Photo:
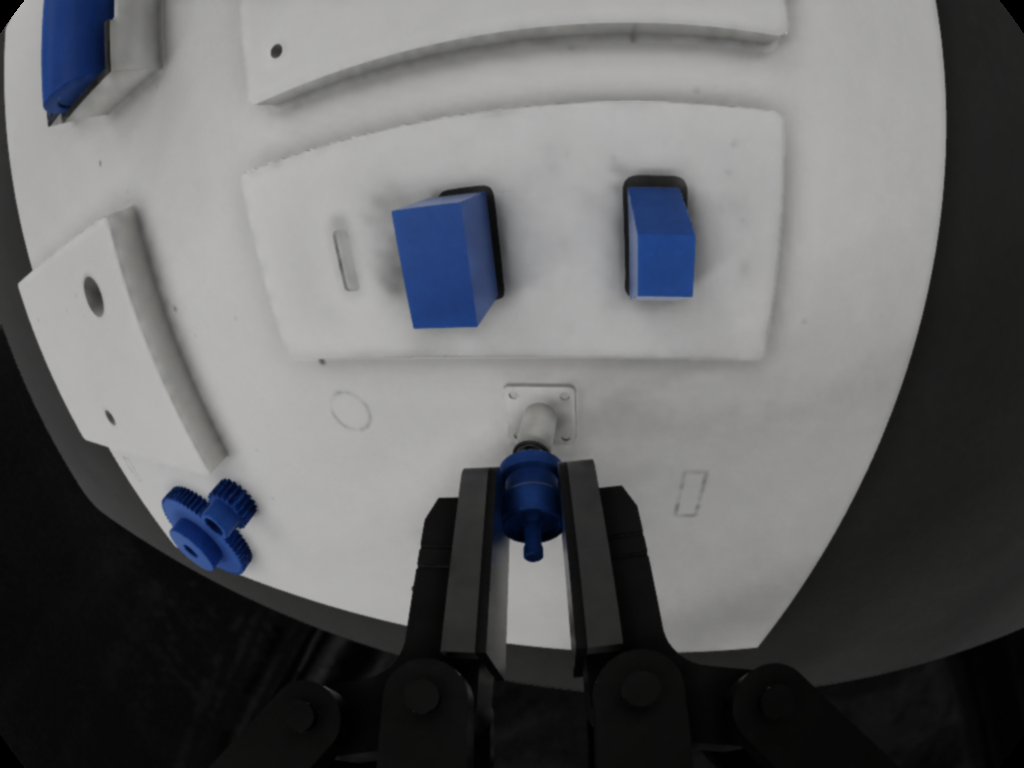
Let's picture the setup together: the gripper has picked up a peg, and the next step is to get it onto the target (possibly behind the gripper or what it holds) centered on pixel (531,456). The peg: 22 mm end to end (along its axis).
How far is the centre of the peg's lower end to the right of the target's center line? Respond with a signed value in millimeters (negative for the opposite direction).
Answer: 0.7
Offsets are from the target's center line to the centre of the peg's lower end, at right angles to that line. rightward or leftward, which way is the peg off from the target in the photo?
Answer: rightward
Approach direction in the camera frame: [0.19, -0.51, 0.84]
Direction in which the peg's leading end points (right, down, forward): [0.01, -0.60, 0.80]
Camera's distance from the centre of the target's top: 9.5 cm
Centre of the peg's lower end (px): x=531, y=470
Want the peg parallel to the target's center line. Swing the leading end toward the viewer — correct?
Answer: No
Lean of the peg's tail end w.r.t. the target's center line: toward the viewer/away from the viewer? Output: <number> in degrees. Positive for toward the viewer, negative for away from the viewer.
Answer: -4
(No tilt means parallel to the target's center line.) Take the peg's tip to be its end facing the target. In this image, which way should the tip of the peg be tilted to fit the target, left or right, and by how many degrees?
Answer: Right, 11 degrees
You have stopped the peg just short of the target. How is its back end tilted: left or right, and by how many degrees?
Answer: Right, 11°
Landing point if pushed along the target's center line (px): x=533, y=462
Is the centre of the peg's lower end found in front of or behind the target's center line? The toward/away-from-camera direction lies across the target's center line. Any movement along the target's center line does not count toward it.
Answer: Behind
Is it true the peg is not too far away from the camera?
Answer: No
